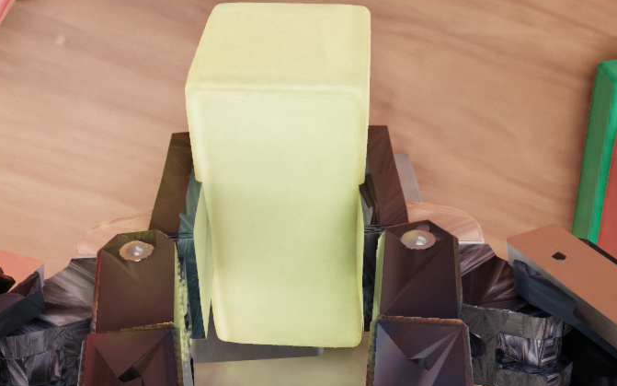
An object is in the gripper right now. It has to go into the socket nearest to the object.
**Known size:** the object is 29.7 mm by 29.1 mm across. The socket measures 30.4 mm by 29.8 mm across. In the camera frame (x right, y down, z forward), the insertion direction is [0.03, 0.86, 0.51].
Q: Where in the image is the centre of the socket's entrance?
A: [250, 310]
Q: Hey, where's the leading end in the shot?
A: [295, 294]
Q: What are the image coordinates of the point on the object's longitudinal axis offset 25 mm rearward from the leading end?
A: [290, 203]
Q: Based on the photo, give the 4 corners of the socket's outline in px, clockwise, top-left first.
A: [185, 270], [315, 263], [324, 355], [174, 364]
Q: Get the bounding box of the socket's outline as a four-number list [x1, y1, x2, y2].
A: [174, 263, 324, 364]
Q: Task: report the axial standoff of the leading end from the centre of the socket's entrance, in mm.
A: 4
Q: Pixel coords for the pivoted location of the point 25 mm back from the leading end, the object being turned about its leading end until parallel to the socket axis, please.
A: [290, 194]
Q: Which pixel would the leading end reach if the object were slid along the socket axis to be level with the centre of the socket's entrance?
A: [295, 307]
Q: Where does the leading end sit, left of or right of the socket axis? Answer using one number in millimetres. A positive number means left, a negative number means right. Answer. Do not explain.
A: -10
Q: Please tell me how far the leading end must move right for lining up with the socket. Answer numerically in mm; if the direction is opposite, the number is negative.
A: -10
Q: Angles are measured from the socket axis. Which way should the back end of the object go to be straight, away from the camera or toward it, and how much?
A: Away from the camera, 7 degrees.
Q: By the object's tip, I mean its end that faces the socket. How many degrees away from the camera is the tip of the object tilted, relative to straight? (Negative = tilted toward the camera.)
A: 7°
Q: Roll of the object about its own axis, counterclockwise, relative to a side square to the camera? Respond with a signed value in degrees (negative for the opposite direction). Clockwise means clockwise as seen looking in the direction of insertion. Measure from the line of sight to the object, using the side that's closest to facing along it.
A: -7
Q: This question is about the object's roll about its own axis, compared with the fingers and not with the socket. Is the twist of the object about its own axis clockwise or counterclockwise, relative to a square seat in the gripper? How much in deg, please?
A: 6° clockwise
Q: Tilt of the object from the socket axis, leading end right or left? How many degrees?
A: 0°
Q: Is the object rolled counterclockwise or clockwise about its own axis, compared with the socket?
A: Clockwise
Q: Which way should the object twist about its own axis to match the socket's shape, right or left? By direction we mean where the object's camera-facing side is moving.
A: Right
